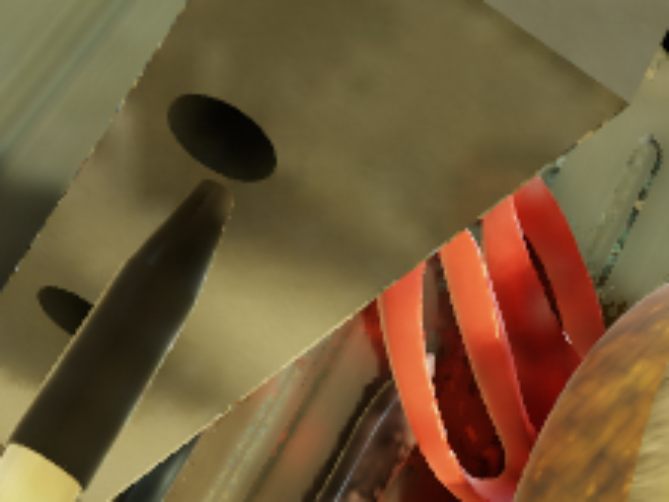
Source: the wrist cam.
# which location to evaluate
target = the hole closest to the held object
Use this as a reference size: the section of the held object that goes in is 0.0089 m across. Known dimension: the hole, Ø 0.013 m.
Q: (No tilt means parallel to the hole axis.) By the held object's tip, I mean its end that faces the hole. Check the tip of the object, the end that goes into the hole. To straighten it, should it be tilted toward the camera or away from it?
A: Away from it
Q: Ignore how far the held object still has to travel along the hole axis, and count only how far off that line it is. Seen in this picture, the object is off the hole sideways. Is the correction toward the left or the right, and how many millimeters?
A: Toward the left, 2.7 mm
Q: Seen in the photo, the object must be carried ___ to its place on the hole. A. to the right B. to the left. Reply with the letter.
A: B
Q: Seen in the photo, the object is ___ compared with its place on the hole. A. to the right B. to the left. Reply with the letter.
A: A
